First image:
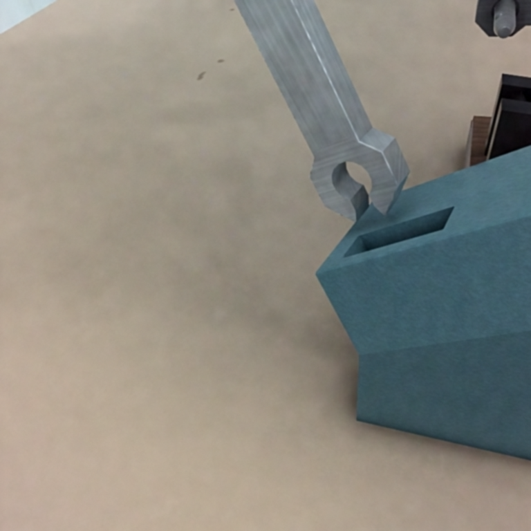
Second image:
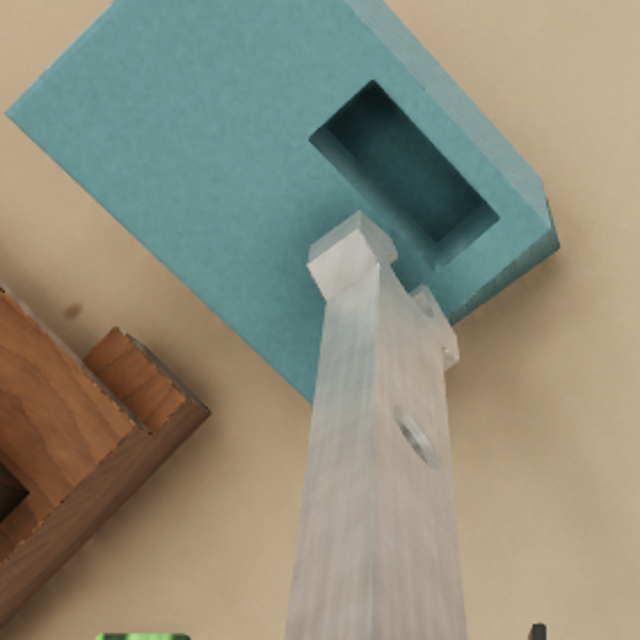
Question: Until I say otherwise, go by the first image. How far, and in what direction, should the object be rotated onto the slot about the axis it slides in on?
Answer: 6 degrees counterclockwise
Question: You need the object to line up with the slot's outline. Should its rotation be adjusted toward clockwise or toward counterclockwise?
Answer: It should be adjusted toward counterclockwise.
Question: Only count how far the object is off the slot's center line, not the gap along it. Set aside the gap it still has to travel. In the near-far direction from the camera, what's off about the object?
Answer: It's too far from the camera.
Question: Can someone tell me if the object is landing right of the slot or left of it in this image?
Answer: It's landing left of it.
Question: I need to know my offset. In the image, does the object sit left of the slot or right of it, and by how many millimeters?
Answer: Left of it, 2.4 mm
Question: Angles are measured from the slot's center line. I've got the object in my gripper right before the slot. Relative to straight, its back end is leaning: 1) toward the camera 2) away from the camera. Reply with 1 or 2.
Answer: 1
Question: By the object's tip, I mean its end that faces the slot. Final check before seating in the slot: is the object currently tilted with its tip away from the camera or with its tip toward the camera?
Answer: It is tilted with its tip 4° away from the camera.
